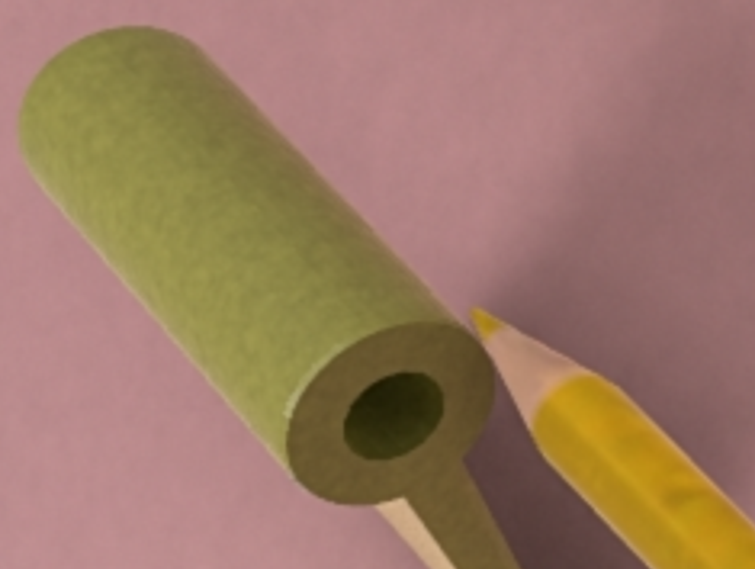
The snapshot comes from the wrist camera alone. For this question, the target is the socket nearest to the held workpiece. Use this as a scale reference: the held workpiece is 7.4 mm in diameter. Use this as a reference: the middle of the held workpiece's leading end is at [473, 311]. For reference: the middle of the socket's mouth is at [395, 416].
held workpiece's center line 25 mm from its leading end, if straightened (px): [670, 517]
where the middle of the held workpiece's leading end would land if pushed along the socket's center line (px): [471, 308]
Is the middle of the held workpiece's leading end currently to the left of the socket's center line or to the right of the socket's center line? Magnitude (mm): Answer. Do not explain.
right, 9.8 mm
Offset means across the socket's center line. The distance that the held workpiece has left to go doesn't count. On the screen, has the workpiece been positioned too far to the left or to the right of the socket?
It has been positioned too far to the right.
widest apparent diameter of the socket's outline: 111 px
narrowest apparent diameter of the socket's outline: 77 px
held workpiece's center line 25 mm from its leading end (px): [671, 514]
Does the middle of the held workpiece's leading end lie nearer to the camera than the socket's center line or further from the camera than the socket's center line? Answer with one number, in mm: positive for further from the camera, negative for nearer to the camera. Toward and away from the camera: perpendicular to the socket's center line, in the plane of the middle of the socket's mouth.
-3.6
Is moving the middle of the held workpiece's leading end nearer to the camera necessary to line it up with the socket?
no
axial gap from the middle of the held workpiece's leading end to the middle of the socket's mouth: 0.3 mm
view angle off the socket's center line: 49°
